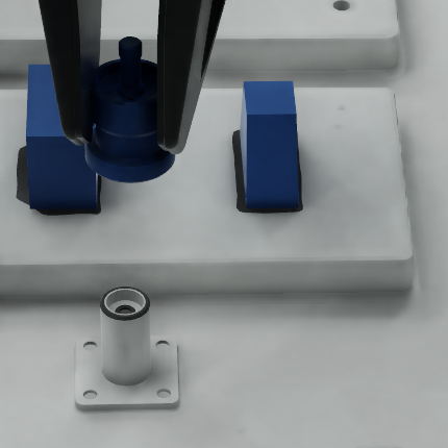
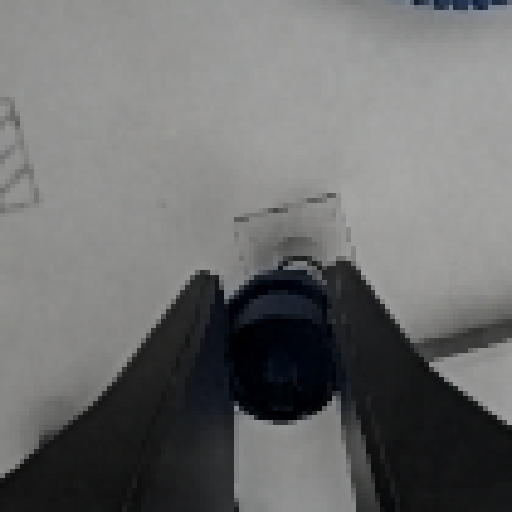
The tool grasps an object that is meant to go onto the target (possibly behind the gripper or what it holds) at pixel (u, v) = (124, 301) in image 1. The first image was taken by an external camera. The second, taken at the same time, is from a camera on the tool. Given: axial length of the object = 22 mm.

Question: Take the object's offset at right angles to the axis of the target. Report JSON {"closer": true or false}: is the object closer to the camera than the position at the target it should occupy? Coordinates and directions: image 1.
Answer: {"closer": true}
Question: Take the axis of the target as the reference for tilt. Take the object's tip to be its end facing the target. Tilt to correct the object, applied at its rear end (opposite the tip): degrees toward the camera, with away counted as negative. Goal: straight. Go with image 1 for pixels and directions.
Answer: 3°
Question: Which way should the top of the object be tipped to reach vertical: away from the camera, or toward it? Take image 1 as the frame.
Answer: toward
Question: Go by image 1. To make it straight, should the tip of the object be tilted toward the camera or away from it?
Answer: The tip should be tilted 3° away from the camera.
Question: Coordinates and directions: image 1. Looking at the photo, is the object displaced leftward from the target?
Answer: No
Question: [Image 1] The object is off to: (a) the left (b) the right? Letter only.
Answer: b
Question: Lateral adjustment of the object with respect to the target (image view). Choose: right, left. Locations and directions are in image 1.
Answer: Left
